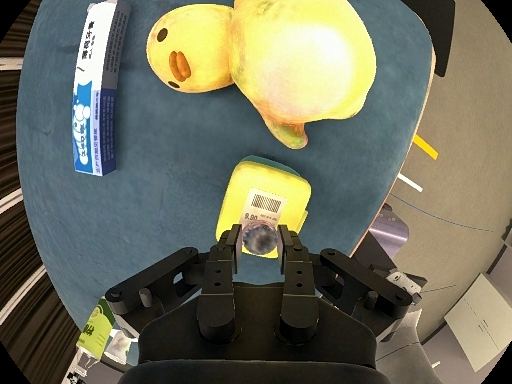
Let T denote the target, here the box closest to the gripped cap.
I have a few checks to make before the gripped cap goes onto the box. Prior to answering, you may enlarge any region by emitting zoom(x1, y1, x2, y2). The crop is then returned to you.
zoom(190, 160, 330, 300)
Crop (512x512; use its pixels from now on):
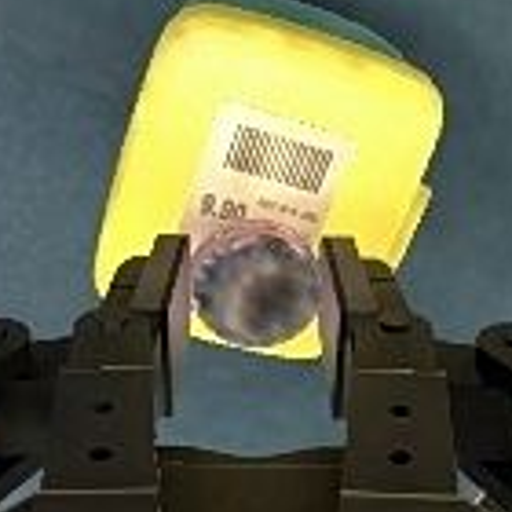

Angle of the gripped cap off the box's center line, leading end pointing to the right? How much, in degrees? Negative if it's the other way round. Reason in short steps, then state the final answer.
Leading end at (254, 276)
10 mm back along its center line: (253, 300)
If it were straight, that would be at (254, 303)
The difference has a component of 0.8 px to the left
At about 4.9 px/mm, that's 0.8 / 4.9 = 0.2 mm
Its rear end leans asin(0.2 / 10) = 1° that way, so its leading end points to the right
Answer: 1
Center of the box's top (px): (259, 217)
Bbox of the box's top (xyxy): [108, 42, 429, 354]
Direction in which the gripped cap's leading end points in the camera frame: [0.03, -0.30, 0.95]
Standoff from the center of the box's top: 23.3 mm
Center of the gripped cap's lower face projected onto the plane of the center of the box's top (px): (254, 221)
